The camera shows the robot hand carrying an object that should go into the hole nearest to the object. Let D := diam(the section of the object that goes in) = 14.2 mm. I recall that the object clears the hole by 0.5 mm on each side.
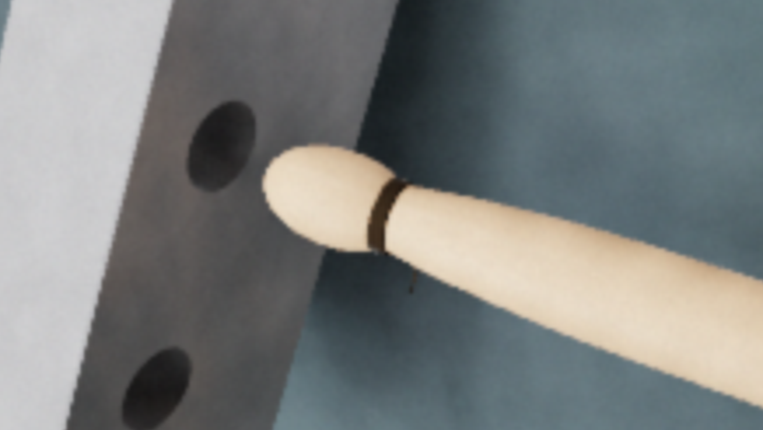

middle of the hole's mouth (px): (222, 146)
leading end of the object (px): (268, 174)
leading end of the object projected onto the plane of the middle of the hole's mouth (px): (210, 146)

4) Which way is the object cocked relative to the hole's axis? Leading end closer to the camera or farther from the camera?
closer

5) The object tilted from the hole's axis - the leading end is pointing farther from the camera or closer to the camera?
closer

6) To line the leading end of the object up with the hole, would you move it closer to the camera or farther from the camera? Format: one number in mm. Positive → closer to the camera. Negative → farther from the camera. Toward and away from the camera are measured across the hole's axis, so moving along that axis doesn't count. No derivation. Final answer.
-2.7

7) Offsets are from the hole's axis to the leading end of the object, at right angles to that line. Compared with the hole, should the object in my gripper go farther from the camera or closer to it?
It should go farther from the camera.

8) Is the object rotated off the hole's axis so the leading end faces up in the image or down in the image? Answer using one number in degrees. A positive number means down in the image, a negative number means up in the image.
+6
